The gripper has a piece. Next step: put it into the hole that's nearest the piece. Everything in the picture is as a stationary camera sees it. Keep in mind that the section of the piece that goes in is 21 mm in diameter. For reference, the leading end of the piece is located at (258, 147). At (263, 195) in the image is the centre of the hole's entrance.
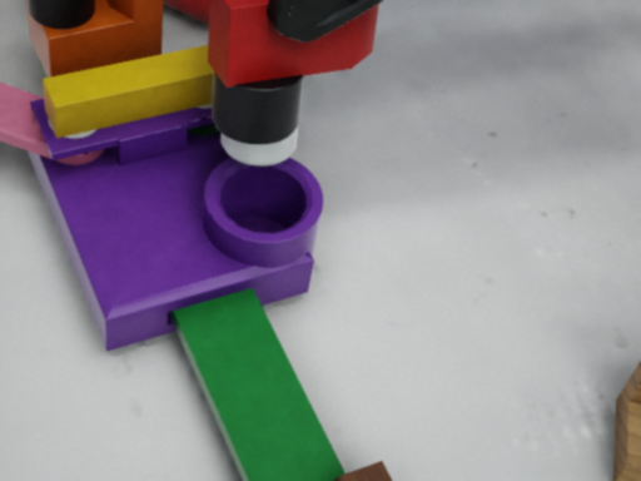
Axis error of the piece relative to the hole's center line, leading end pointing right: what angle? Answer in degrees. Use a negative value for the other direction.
2.5

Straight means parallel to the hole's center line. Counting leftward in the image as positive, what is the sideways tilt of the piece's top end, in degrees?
2.5°

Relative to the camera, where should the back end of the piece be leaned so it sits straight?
Toward the camera

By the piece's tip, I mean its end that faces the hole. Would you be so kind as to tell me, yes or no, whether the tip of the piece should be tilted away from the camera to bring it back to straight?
Yes

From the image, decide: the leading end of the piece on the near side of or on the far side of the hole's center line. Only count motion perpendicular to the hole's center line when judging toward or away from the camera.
far side

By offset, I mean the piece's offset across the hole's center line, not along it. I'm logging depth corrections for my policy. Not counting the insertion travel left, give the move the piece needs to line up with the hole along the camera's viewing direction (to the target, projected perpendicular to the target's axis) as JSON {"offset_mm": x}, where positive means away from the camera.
{"offset_mm": -6.2}

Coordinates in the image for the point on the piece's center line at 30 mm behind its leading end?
(265, 52)

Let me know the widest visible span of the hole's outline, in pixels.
94 px

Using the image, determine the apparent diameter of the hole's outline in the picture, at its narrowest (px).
70 px

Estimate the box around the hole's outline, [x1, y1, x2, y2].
[217, 160, 309, 231]

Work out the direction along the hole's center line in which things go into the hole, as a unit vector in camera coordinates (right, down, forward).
[-0.12, 0.61, 0.78]

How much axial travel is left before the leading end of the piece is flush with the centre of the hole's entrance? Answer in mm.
12.7 mm

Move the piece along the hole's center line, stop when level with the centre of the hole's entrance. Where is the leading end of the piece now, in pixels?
(254, 177)
